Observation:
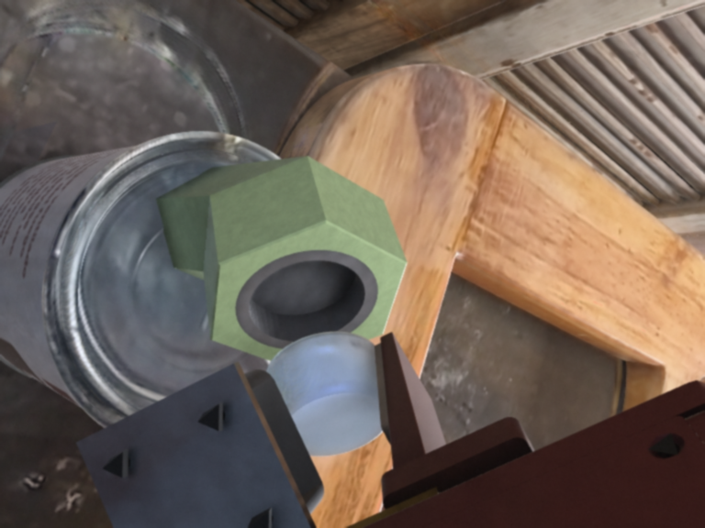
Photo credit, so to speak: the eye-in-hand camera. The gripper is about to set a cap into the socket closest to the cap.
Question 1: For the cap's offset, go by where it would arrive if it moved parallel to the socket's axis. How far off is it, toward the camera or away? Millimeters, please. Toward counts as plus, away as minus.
-5.4 mm
